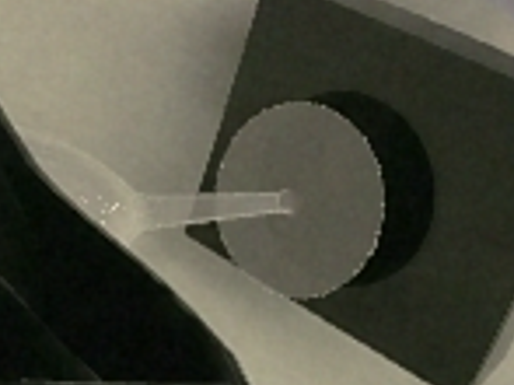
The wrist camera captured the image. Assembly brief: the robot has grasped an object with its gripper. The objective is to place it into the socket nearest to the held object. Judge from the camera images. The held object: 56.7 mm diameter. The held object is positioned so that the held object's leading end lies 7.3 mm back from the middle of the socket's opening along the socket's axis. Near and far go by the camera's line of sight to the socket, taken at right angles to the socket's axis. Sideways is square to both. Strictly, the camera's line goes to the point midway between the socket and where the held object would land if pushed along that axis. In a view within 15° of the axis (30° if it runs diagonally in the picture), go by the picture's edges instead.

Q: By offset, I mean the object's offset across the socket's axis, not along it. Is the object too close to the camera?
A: No.

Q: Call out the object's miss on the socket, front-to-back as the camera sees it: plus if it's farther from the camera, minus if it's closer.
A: +11.6 mm

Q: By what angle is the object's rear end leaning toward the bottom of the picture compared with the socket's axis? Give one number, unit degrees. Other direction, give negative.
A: -7

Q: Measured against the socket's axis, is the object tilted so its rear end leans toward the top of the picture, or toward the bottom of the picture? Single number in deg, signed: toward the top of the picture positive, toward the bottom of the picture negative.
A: 7
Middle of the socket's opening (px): (343, 190)
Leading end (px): (297, 200)
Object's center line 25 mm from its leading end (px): (251, 204)
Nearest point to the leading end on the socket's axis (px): (332, 194)
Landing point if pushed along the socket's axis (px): (308, 196)
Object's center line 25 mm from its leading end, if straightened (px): (253, 216)
